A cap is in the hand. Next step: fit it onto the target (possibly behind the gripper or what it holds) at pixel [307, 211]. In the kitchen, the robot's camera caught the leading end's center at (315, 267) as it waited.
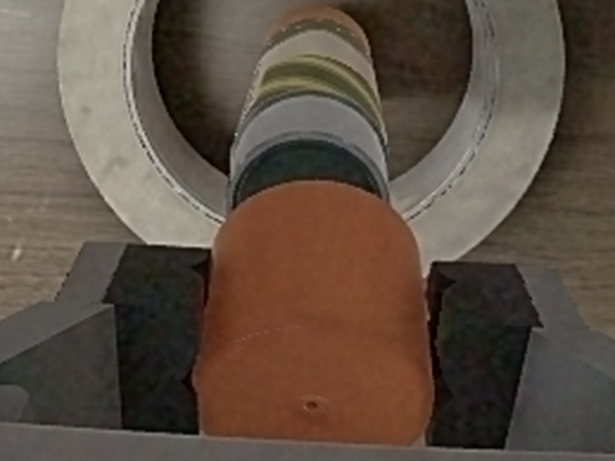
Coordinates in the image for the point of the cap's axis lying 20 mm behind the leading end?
(312, 382)
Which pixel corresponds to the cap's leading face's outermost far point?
(310, 343)
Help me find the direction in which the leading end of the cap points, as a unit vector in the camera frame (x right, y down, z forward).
[0.04, -0.69, 0.72]
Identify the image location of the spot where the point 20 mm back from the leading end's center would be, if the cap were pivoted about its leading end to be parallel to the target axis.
(312, 351)
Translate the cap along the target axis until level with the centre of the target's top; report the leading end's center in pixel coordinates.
(317, 209)
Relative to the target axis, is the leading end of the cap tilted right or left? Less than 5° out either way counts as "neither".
neither
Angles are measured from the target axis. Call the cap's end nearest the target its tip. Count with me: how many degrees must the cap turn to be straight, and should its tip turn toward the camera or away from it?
12 degrees, away from the camera.
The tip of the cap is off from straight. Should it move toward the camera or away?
away
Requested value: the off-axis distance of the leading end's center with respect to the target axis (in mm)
1.6 mm
